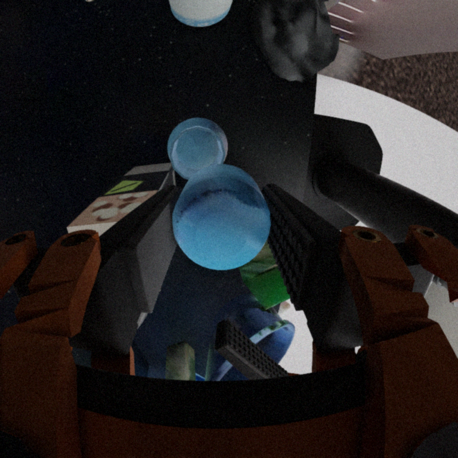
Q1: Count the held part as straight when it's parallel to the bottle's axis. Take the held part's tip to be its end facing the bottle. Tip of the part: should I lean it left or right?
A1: Left.

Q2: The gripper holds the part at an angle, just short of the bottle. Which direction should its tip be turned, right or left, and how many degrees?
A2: Left, 5 degrees

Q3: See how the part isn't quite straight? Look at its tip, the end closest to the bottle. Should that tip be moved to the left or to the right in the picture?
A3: Left

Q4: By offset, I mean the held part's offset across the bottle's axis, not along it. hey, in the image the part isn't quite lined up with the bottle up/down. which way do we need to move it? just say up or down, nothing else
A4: up

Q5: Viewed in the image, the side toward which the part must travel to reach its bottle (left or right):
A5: Left

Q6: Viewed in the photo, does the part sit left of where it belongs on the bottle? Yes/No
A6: No

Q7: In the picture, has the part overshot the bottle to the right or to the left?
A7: It has overshot to the right.
